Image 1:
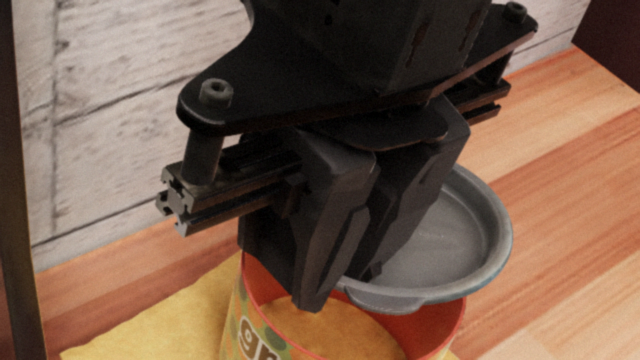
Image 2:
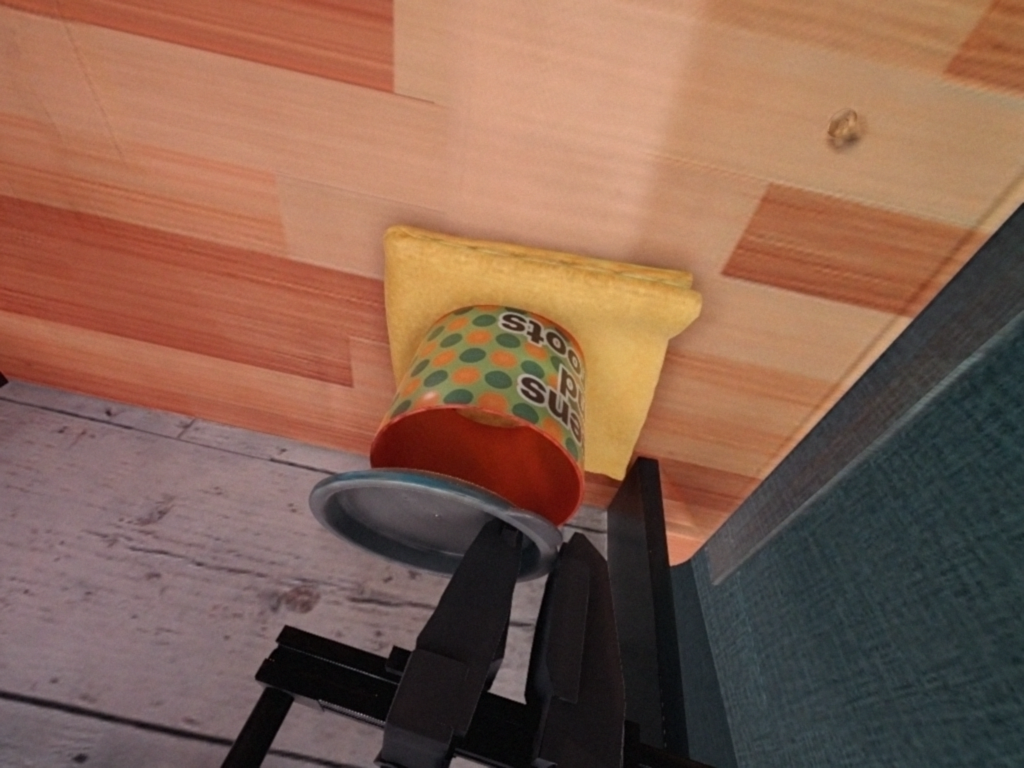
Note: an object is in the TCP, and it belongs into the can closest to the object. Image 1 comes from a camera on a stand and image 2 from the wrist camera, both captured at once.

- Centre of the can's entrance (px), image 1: (355, 271)
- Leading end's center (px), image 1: (385, 230)
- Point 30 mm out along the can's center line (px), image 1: (382, 196)
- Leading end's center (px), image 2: (439, 516)
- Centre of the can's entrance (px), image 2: (474, 483)
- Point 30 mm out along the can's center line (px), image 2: (450, 583)
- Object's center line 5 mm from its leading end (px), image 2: (434, 534)
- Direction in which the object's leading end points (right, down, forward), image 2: [0.18, -0.76, 0.63]
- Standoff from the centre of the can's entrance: 13 mm
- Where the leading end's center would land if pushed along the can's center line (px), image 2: (450, 478)
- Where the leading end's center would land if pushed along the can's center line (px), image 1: (374, 260)
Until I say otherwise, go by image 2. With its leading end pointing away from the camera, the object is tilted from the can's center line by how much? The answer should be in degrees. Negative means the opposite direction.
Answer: -9
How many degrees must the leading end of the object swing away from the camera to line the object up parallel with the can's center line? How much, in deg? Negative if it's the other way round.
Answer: 9
